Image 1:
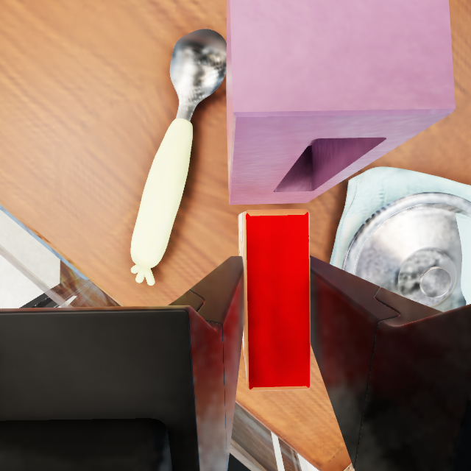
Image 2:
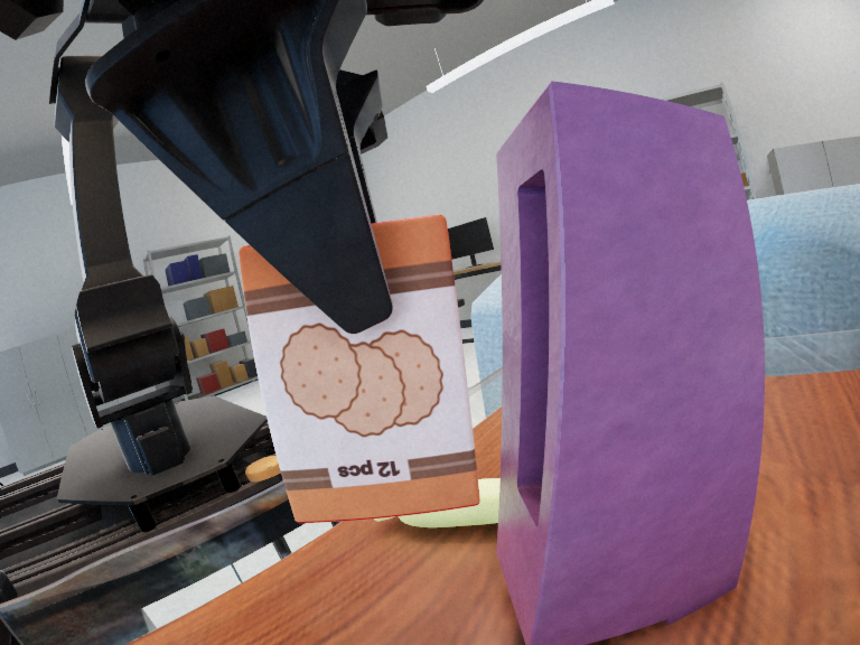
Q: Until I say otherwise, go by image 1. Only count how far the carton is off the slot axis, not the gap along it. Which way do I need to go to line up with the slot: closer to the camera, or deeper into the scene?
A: Closer to the camera.

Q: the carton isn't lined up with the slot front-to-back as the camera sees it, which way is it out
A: back, away from the camera

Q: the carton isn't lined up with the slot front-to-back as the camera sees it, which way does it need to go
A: forward, toward the camera

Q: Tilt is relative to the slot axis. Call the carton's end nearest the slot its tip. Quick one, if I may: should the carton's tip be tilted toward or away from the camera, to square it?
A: Away

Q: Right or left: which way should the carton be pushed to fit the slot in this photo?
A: It should be pushed to the right.

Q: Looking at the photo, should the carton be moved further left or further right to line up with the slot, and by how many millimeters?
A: Further right, 18 mm
